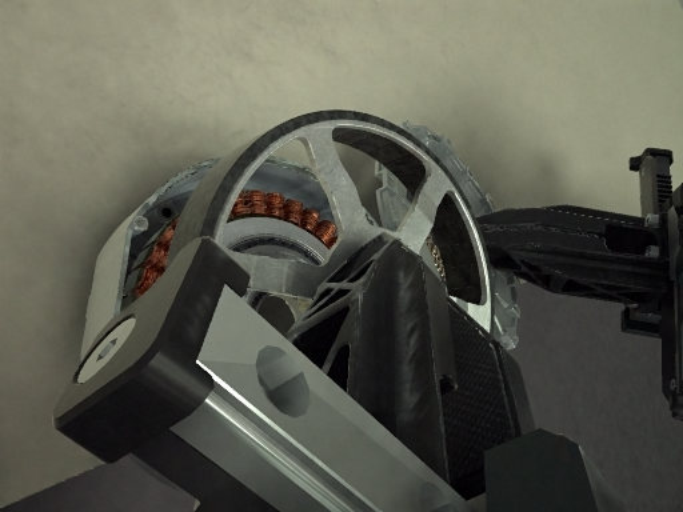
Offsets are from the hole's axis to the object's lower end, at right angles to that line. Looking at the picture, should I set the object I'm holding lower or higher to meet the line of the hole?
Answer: lower
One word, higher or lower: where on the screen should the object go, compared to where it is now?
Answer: lower
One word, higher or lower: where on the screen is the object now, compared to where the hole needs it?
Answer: higher
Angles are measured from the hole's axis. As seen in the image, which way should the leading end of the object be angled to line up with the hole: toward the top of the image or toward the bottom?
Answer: bottom
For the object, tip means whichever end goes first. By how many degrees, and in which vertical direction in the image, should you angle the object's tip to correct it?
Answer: 8° down
